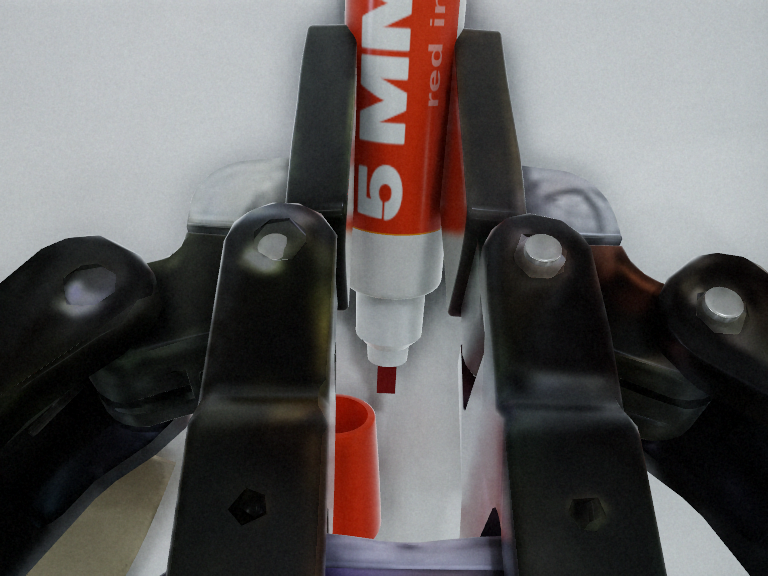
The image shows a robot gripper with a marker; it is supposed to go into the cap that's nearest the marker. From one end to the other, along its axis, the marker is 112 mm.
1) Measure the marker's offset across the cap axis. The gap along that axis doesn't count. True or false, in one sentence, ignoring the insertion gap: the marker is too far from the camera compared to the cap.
True, it is too far from the camera.
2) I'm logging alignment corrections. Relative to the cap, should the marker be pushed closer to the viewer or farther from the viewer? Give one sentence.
It should be pushed closer to the viewer.
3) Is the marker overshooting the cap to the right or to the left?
right
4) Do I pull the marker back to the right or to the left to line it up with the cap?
left
